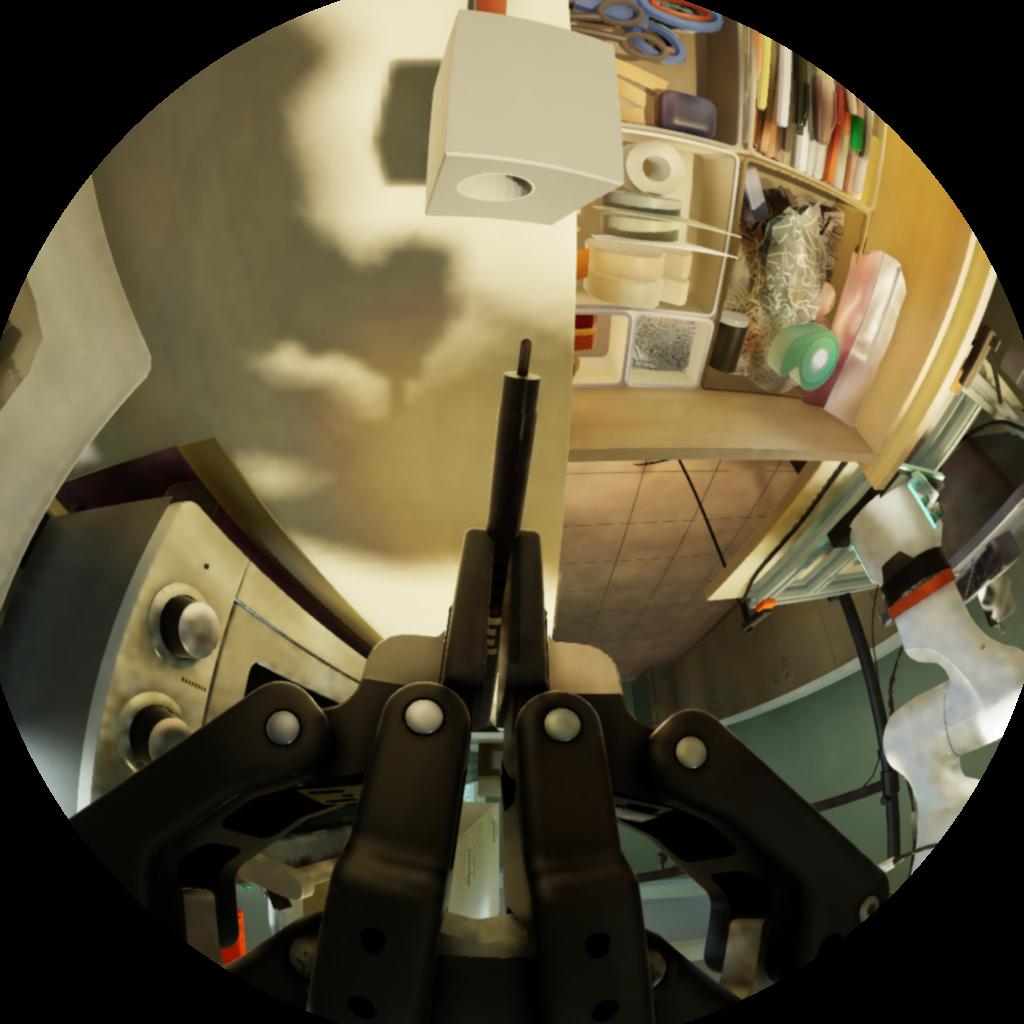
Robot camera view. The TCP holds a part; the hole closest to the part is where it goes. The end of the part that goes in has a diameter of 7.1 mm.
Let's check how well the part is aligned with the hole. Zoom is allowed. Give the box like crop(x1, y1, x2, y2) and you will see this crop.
crop(330, 0, 800, 470)
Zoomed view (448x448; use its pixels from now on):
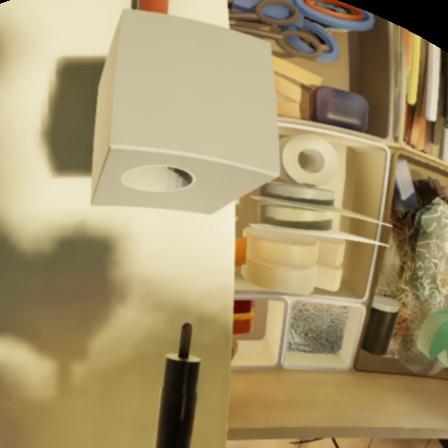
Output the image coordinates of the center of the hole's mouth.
(158, 179)
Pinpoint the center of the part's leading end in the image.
(187, 322)
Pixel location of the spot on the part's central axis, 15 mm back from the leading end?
(177, 402)
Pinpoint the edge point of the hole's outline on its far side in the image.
(159, 191)
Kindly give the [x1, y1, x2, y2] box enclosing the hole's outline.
[123, 165, 192, 191]
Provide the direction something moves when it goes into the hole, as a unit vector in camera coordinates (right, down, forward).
[0.02, -0.90, -0.44]
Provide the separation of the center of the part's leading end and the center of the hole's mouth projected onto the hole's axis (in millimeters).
28
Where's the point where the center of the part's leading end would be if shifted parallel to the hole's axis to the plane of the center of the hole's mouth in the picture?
(190, 178)
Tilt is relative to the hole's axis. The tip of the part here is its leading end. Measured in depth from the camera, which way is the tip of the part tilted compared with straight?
Toward the camera
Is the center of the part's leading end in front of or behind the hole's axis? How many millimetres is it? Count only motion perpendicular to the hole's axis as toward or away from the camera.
0 mm
